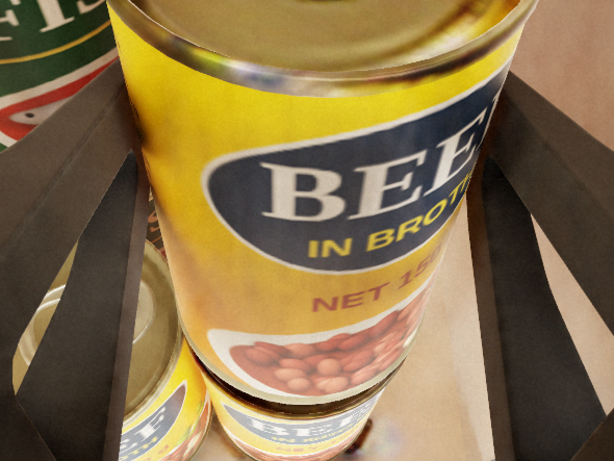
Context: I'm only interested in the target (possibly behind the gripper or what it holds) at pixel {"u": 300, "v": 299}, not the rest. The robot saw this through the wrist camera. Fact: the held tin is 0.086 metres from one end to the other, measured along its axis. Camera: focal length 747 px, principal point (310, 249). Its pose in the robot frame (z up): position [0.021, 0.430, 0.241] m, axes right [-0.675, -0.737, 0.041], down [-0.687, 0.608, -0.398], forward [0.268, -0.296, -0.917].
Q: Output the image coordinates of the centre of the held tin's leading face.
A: (301, 287)
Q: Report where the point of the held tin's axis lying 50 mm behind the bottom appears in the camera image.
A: (309, 127)
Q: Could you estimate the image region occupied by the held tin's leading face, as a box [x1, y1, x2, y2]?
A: [176, 188, 425, 405]
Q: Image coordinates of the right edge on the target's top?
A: (419, 309)
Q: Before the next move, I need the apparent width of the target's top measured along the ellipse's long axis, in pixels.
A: 239 px
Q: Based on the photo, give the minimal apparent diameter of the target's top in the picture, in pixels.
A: 226 px
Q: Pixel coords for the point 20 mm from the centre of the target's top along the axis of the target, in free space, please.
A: (302, 265)
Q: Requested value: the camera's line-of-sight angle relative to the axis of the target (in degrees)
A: 19.7 deg
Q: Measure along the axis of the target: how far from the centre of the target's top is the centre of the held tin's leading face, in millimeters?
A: 8 mm
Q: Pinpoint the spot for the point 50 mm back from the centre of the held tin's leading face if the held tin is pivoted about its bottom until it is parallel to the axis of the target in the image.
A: (311, 170)
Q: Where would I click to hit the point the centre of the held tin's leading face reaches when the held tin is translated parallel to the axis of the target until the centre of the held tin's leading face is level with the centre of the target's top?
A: (300, 300)
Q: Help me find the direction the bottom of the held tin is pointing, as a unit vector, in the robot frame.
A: [-0.12, 0.11, -0.99]
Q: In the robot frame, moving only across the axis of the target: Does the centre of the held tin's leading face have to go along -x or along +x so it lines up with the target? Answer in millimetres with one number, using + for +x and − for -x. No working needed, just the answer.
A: 0
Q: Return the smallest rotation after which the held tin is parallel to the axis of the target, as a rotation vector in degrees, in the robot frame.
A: [-6, -7, 0]
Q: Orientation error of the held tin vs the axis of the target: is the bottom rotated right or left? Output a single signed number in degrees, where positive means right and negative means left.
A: 0.9
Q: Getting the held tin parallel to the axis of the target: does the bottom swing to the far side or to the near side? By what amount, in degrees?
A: far side, 9.2 deg
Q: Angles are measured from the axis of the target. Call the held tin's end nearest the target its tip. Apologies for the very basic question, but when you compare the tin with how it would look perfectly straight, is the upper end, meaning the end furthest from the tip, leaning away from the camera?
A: Yes
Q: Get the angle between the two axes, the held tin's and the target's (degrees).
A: 9.3 deg
